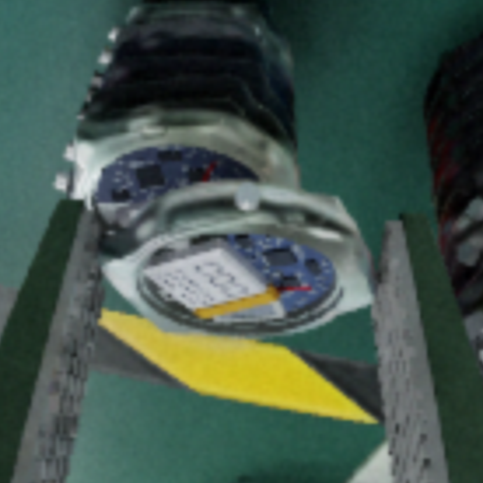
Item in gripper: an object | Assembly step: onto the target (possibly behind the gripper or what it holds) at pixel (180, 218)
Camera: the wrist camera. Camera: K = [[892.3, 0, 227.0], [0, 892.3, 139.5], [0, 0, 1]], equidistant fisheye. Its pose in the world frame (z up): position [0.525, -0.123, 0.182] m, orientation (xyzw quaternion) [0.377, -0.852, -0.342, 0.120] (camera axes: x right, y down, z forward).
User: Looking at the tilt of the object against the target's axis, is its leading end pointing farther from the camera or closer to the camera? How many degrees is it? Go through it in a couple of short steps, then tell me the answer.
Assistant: If it were straight, the object would be seen about 49° from end-on
It's seen about 58° from end-on
Its back end leans 58 - 49 = 9° farther from the camera, so its leading end points closer to the camera
Answer: Closer, 9 deg
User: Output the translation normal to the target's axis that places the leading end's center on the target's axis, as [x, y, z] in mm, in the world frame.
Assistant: [8.5, 8.4, 0.0]
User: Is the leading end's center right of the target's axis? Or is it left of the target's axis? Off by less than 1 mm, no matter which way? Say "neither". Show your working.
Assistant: Leading end at (241, 244), target at (180, 218)
Gap along the axis ≈ 5.5 mm
Pushed straight on, it lands at (242, 222)
Its miss has a component of 62.6 px right
Scale that way ≈ 5.25 px/mm
Offset = 62.6 / 5.25 = 11.9 mm
Answer: Right
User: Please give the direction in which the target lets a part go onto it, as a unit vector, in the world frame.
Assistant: [0.00, 0.00, -1.00]
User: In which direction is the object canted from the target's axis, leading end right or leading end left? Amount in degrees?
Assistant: Left, 2 deg
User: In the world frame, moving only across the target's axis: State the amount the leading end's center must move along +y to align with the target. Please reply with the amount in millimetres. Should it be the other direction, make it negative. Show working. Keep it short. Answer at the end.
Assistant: Move right ≈ -11.9 mm, along [-0.74, -0.67, 0.00]
Move farther from the camera ≈ 0.5 mm, along [-0.67, 0.74, 0.00]
y: -11.9 × -0.67 + 0.5 × 0.74 = 8.3 mm
Answer: 8.3
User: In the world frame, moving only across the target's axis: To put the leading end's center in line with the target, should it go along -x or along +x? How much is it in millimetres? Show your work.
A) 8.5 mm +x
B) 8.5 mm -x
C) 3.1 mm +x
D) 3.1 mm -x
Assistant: Move right ≈ -11.9 mm, along [-0.74, -0.67, 0.00]
Move farther from the camera ≈ 0.5 mm, along [-0.67, 0.74, 0.00]
x: -11.9 × -0.74 + 0.5 × -0.67 = 8.5 mm
Answer: A
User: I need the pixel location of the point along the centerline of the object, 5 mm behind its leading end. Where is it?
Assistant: (240, 267)
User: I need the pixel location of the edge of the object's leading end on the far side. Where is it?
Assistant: (233, 298)
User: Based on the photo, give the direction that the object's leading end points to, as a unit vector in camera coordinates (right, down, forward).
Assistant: [0.04, -0.78, 0.62]
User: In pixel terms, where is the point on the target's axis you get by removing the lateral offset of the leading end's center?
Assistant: (177, 240)
